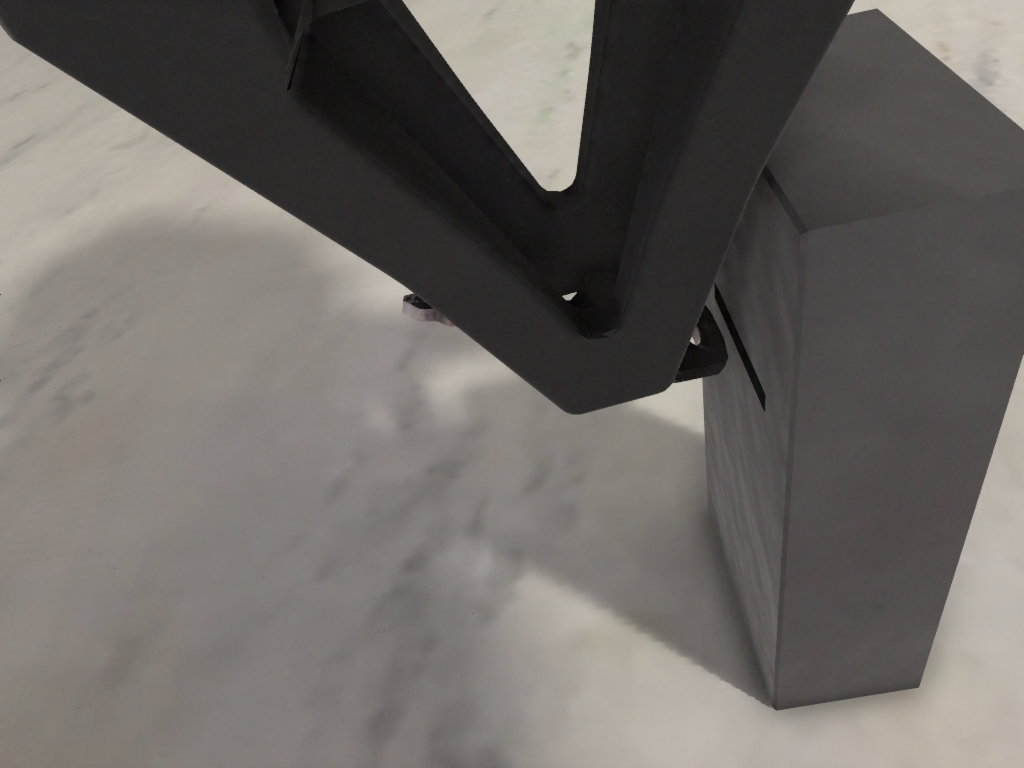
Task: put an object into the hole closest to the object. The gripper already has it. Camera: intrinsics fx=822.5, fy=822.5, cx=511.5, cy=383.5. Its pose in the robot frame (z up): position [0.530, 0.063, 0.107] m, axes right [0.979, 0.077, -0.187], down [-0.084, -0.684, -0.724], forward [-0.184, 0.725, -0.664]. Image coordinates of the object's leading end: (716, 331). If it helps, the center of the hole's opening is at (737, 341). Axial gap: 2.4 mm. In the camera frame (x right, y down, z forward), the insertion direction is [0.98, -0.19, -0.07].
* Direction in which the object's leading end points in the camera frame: [0.98, 0.07, 0.18]
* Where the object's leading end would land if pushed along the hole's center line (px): (732, 328)
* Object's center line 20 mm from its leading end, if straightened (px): (582, 357)

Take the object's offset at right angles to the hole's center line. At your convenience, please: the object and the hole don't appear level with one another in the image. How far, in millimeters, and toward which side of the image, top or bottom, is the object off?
Toward the top, 2.1 mm

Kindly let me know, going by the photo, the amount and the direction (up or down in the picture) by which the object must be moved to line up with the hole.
Down, 2.1 mm

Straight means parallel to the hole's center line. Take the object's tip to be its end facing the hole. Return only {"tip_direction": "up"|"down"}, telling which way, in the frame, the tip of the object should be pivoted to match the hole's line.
{"tip_direction": "up"}

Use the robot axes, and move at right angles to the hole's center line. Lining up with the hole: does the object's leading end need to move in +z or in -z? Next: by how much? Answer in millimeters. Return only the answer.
0.4 mm -z

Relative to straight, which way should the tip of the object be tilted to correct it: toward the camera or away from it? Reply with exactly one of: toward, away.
toward

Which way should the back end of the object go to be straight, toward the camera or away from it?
Away from the camera, by 15°.

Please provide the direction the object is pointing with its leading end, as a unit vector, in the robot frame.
[0.92, 0.16, -0.36]

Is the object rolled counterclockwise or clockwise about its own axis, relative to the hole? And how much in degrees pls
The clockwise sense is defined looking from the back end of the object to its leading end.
0°

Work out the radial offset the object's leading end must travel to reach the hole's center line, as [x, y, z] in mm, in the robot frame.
[0.4, -2.7, -0.4]

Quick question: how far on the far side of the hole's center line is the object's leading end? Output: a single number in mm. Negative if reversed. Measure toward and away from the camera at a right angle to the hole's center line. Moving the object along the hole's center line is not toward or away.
1.7

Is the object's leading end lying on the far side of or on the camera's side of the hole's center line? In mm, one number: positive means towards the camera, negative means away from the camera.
-1.7

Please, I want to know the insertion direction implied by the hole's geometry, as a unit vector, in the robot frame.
[0.99, 0.16, 0.00]
